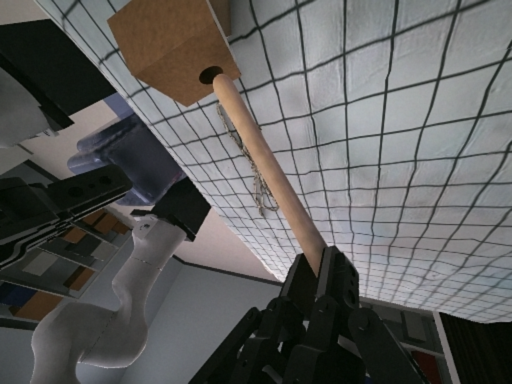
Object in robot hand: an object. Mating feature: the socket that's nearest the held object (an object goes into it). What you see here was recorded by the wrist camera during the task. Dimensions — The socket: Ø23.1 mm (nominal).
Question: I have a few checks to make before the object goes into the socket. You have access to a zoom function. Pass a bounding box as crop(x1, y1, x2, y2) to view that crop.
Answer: crop(140, 10, 300, 170)
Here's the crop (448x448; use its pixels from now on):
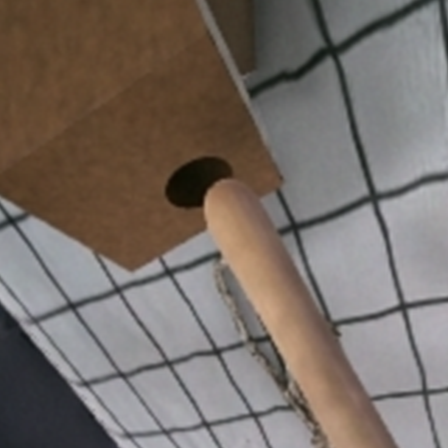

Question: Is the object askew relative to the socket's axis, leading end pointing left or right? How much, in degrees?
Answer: Left, 5.8°

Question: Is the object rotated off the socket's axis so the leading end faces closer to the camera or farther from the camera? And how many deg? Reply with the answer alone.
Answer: Farther, 10.6°

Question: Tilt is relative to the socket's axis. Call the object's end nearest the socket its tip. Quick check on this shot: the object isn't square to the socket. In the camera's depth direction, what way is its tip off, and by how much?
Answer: Away from the camera, 10.6°

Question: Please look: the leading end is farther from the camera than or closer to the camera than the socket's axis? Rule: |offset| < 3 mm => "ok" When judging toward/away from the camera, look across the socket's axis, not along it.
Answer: Closer

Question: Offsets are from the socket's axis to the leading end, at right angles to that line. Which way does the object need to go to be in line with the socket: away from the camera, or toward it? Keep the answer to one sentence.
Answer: It needs to go away from the camera.

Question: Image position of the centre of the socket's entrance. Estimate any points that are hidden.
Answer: [199, 184]

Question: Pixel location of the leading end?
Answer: [223, 197]

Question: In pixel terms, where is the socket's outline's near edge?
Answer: [189, 161]

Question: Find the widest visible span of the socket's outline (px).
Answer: 72 px

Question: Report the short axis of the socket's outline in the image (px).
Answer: 46 px

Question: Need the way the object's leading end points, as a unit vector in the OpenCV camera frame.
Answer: [-0.47, -0.87, 0.12]

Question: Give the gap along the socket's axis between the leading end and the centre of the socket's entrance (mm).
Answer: 15 mm

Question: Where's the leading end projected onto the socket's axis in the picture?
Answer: [218, 228]

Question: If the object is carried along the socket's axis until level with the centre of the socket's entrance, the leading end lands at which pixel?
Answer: [203, 148]

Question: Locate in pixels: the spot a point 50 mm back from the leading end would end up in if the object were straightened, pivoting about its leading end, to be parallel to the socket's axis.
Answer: [291, 356]
